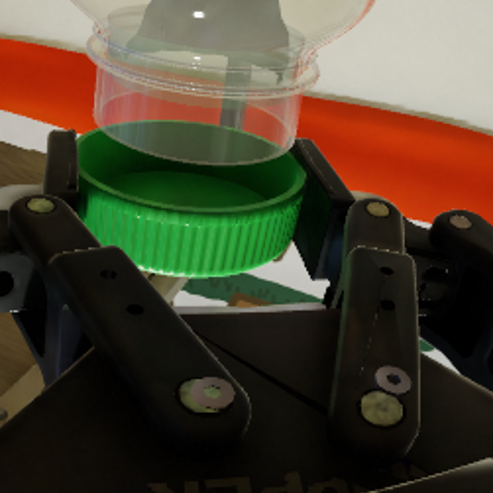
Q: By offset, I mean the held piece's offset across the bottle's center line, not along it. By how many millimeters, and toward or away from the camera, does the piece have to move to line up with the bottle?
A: 3.7 mm away from the camera.
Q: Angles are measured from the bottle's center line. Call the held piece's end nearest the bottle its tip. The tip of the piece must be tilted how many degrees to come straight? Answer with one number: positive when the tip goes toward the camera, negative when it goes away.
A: +3°
